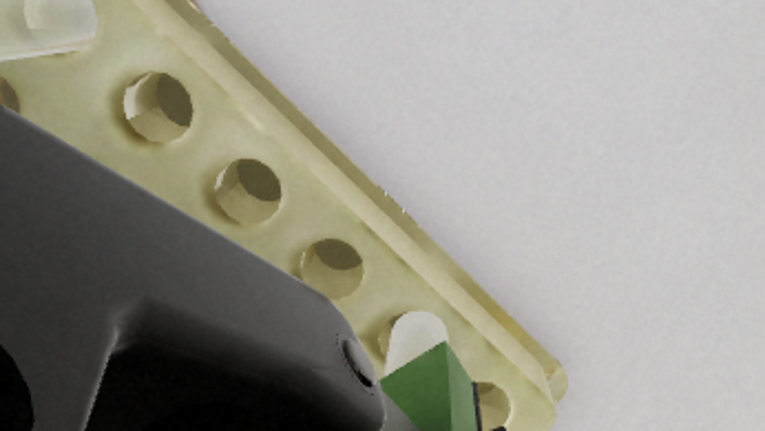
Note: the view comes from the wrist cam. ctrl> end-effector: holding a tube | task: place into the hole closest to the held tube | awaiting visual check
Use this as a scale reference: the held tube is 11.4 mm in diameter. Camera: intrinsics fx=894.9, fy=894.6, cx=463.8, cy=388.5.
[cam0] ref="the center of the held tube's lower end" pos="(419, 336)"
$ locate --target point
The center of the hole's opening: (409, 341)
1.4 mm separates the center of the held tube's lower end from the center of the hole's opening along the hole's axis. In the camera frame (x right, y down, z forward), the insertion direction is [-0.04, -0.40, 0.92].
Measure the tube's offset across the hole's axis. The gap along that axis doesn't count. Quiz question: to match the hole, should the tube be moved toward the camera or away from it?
Away from it
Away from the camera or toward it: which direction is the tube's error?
Toward the camera.
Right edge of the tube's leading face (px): (448, 338)
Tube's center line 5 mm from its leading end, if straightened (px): (419, 345)
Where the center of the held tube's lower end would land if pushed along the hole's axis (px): (419, 334)
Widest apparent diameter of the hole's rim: 61 px
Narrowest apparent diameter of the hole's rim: 57 px
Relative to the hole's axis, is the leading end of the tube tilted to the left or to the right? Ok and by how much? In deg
1 degree right
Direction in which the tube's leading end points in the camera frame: [-0.02, -0.39, 0.92]
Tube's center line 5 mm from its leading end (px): (418, 345)
